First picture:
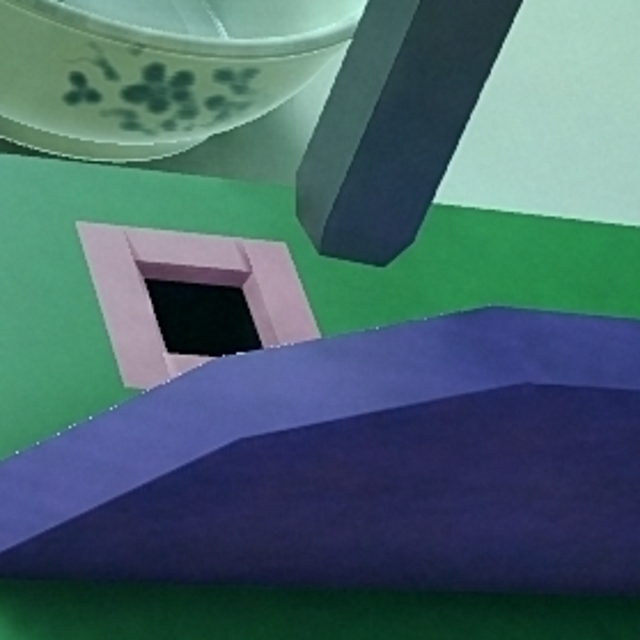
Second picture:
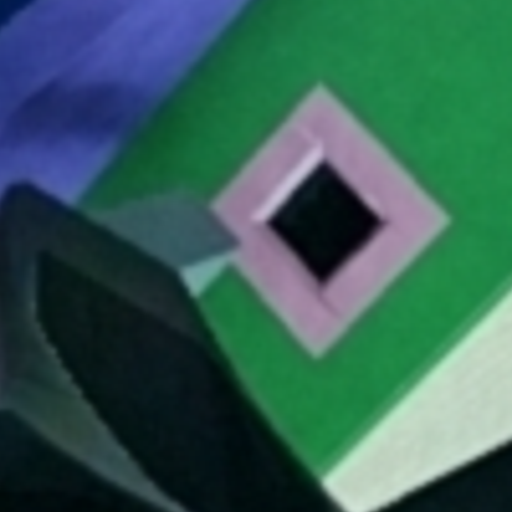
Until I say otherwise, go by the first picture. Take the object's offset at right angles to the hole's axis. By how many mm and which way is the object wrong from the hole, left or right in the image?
9 mm right
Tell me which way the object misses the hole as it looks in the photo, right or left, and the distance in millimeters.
Right, 9 millimeters
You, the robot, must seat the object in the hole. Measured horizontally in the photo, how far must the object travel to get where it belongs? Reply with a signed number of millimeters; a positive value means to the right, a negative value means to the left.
-9 mm
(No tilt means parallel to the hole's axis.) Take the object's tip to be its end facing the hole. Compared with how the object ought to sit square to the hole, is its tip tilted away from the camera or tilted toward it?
Toward it
